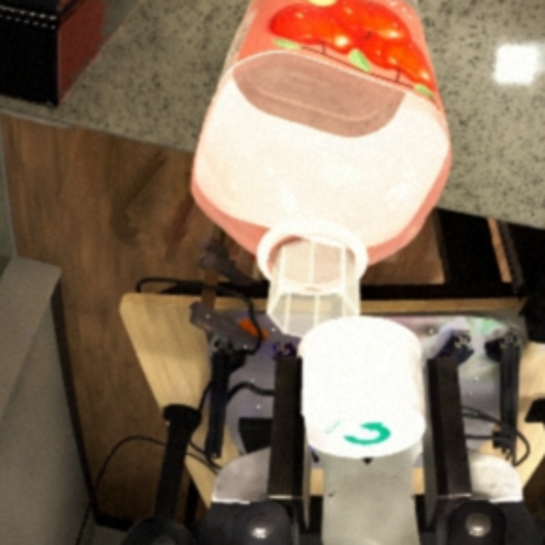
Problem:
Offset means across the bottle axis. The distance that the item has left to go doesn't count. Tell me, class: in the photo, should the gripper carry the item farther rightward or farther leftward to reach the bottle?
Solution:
It should carry it farther leftward.
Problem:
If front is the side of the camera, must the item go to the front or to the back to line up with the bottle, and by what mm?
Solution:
To the back, 2 mm.
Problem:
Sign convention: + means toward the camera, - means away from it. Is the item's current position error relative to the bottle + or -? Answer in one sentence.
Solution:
The error is +.
